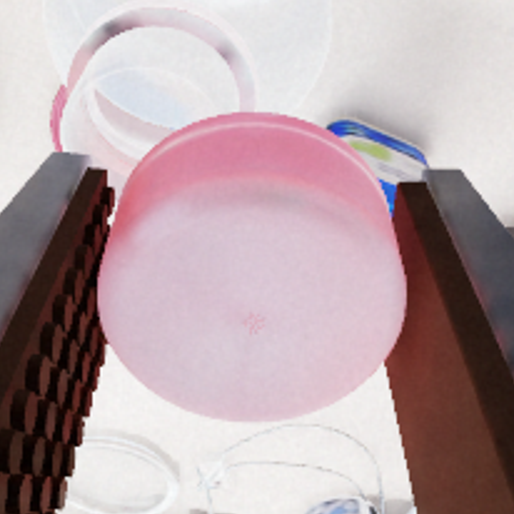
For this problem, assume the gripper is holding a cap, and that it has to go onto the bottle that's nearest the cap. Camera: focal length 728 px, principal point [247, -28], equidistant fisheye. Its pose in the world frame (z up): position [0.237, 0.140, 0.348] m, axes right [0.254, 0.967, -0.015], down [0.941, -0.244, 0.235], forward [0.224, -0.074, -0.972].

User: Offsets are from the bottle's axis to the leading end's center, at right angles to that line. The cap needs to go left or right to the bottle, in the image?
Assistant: Left
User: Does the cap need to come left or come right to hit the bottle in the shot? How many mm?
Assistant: Left, 15.4 mm
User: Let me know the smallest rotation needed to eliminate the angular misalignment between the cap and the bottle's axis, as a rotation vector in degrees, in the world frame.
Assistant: [1, 4, 0]
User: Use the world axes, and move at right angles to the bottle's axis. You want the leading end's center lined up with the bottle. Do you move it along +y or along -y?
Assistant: -y
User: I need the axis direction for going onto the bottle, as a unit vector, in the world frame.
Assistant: [0.00, 0.00, -1.00]
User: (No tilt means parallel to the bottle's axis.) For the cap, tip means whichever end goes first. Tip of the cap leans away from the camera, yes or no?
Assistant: Yes
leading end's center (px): [252, 236]
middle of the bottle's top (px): [146, 142]
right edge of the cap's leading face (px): [385, 254]
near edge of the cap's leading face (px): [278, 111]
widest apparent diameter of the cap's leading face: 274 px
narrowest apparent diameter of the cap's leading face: 233 px
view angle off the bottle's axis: 28 degrees
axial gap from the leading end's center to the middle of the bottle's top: 23.8 mm
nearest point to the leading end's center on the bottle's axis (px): [118, 232]
